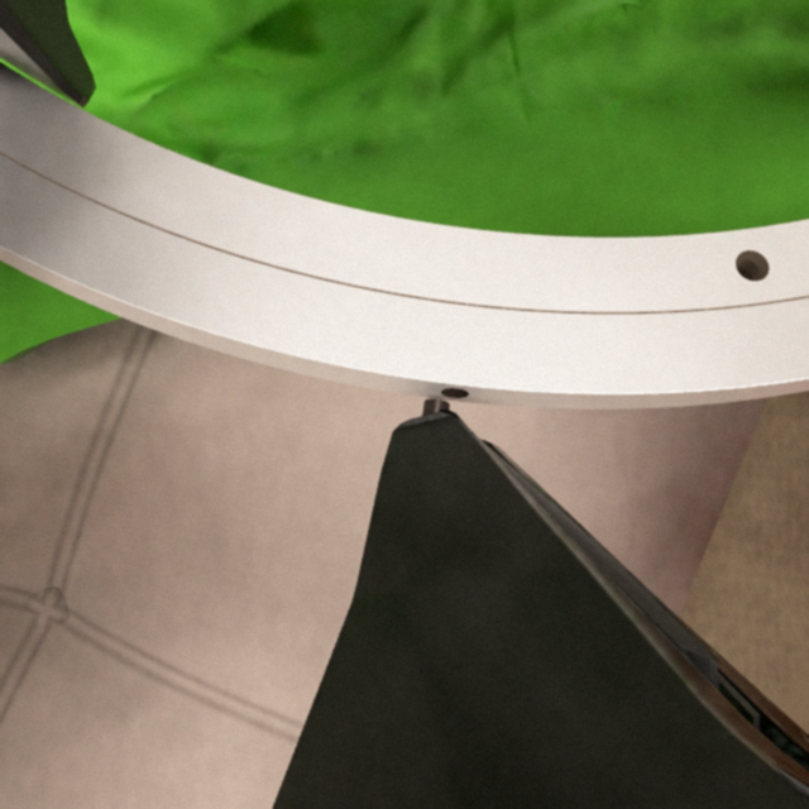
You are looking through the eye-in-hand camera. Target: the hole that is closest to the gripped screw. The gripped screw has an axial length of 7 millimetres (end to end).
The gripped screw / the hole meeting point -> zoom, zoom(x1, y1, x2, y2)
zoom(370, 320, 500, 450)
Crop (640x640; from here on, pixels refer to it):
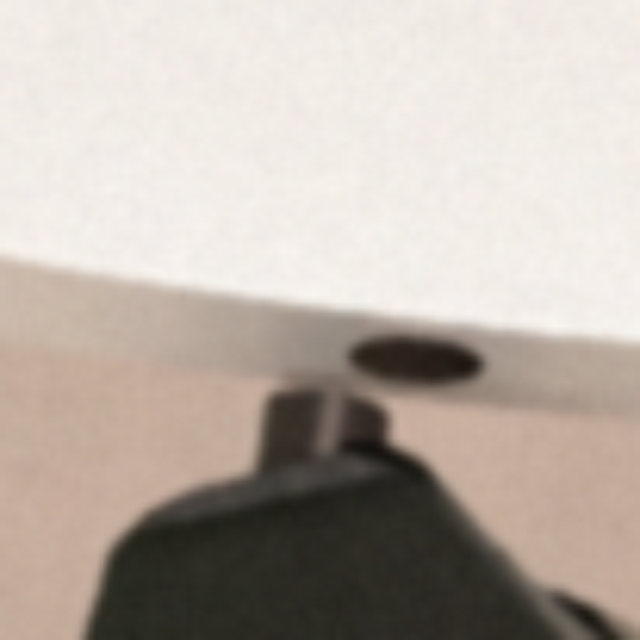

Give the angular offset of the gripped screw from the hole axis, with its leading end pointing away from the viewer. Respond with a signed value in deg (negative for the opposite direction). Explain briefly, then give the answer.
If it were straight, the gripped screw would be seen about 71° from end-on
It's seen about 71° from end-on
Its tail end leans 71 - 71 = 0°
Answer: 0

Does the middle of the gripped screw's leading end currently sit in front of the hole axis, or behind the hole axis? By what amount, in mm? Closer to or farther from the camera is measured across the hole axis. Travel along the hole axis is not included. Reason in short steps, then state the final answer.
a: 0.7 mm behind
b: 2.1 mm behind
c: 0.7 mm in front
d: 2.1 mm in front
Leading end at (327, 410), hole at (416, 360)
Gap along the axis ≈ 1.2 mm
Pushed straight in, it lands at (330, 375)
Its miss has a component of 21.9 px away from the viewer
Scale that way ≈ 10.5 px/mm
Offset = 21.9 / 10.5 = 2.1 mm
Answer: b

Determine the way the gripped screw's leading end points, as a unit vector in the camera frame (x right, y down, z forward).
[0.13, -0.94, 0.32]

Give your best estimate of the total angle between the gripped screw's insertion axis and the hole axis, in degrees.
2 degrees
